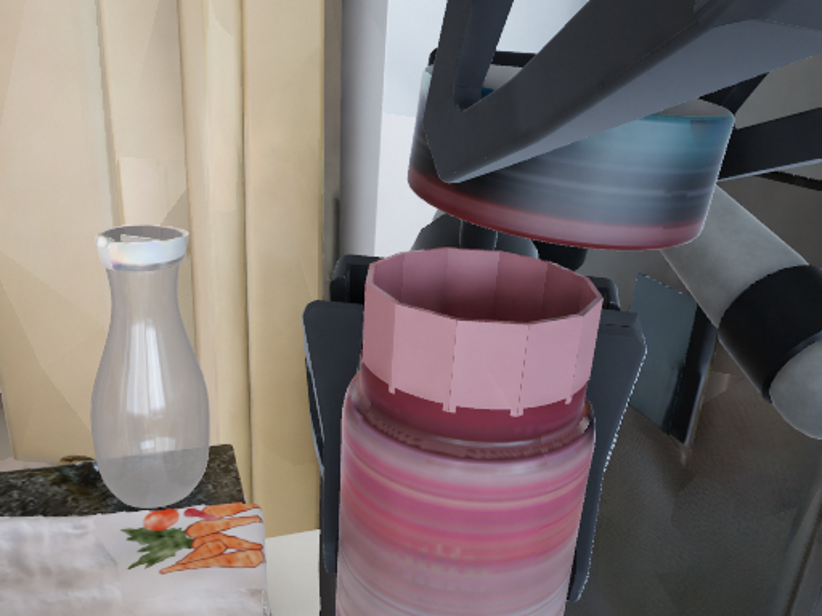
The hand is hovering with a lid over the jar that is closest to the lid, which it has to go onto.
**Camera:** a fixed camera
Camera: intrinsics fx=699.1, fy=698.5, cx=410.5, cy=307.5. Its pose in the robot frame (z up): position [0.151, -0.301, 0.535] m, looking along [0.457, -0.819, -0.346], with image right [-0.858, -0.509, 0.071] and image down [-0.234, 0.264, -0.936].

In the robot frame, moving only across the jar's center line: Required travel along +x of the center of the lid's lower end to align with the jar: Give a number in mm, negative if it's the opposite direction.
15.2
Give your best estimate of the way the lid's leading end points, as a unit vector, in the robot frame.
[0.09, -0.04, -1.00]
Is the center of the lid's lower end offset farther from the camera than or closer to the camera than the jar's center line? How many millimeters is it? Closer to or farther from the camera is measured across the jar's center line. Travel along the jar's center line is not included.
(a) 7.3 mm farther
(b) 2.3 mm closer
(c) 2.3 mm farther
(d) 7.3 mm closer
d
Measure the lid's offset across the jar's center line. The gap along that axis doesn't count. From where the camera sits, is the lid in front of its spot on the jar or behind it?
in front
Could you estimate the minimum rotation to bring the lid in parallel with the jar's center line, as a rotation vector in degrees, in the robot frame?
[2, 5, 0]
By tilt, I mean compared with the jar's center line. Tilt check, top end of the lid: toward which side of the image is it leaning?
Right
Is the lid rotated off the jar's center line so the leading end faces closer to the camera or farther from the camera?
farther
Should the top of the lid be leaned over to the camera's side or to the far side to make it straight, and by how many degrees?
To the far side, 3.7 degrees.
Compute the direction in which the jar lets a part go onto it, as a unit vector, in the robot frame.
[0.00, 0.00, -1.00]
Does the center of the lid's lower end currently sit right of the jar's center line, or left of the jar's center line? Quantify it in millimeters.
right, 13.5 mm
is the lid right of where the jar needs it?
yes
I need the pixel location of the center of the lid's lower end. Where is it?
[549, 202]
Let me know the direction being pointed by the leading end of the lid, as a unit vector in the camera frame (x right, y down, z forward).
[-0.13, 0.90, 0.41]
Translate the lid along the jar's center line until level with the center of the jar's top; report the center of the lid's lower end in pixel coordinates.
[536, 294]
